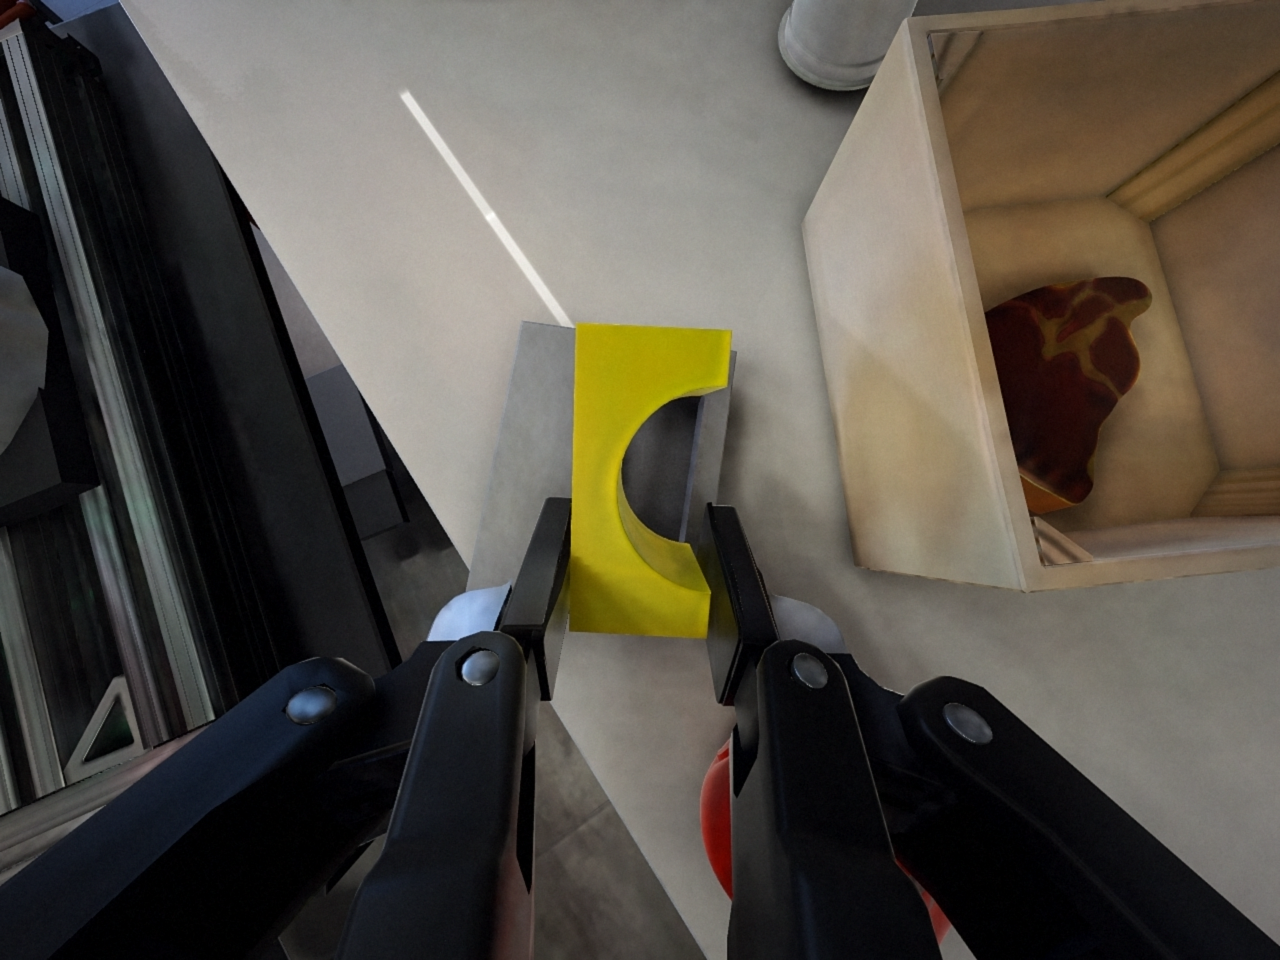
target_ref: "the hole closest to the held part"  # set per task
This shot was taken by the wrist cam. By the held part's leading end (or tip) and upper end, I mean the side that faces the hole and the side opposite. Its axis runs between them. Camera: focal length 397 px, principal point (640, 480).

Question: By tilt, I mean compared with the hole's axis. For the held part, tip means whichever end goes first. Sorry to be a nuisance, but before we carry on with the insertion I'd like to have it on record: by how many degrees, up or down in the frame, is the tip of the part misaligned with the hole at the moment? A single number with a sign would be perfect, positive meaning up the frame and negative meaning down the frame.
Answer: +16°

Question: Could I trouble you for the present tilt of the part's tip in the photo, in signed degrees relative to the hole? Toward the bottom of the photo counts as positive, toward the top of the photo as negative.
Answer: -16°

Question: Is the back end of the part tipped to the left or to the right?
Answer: right

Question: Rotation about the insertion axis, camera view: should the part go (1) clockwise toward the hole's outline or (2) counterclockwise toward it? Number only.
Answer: 1

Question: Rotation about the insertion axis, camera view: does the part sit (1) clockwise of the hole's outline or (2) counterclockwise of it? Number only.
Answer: 2

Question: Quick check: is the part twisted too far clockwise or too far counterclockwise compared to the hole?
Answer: counterclockwise
